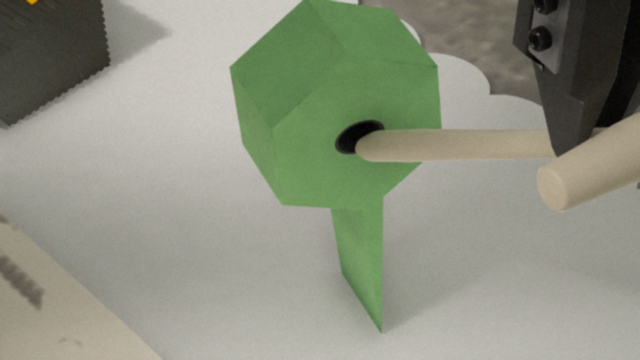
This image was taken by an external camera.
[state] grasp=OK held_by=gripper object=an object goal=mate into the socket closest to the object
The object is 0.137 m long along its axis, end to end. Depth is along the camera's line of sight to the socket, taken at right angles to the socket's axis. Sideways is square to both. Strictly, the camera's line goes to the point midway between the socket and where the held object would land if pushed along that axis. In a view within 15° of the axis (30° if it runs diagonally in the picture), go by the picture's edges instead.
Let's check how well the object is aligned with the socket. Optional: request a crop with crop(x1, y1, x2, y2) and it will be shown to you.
crop(260, 60, 480, 280)
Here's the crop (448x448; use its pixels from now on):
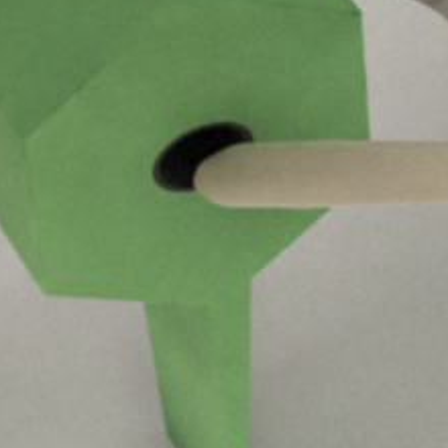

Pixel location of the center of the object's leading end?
(217, 175)

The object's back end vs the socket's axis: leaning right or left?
Right

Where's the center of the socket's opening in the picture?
(203, 157)

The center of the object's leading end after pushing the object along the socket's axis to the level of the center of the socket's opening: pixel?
(205, 158)

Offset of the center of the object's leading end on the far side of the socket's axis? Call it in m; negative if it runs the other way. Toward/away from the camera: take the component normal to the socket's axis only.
0.0005

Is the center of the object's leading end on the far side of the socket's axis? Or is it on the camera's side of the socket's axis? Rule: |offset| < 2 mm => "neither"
neither

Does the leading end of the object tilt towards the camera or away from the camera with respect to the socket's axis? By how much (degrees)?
Away, 29°

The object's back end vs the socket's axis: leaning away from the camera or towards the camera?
Towards
